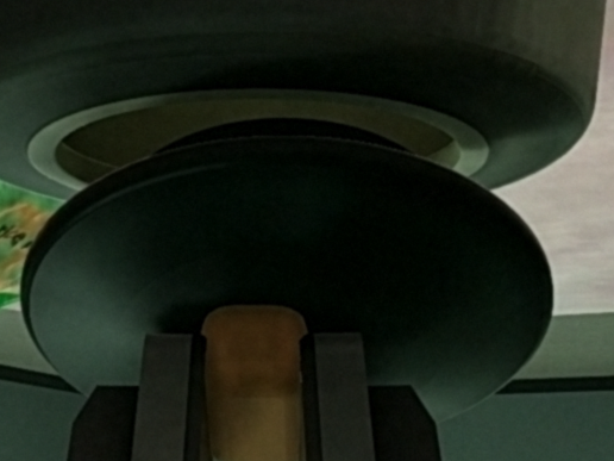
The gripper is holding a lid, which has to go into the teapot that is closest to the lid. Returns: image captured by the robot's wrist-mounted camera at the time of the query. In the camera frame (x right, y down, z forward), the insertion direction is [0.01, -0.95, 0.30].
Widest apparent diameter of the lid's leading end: 349 px
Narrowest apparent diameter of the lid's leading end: 209 px
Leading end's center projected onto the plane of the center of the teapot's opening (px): (282, 141)

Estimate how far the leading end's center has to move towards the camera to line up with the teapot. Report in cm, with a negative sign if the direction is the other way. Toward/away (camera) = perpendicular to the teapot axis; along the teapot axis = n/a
-0.99

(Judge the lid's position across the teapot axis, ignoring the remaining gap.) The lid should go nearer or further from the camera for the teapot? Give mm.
Further, 9.9 mm.

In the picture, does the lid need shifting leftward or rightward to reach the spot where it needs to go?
It needs shifting leftward.

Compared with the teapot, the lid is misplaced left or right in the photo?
Right
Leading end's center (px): (282, 231)
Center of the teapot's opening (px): (256, 162)
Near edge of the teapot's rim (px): (253, 99)
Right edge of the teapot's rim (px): (460, 161)
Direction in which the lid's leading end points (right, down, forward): [0.04, -0.75, 0.66]

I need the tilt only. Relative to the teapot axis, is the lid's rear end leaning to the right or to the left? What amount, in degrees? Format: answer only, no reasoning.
0°
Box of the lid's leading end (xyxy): [109, 116, 459, 325]

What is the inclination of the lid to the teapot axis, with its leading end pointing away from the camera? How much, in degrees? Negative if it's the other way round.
24

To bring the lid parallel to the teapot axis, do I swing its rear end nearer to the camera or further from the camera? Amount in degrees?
Further, 24°
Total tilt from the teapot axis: 24°
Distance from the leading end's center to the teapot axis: 1.05 cm
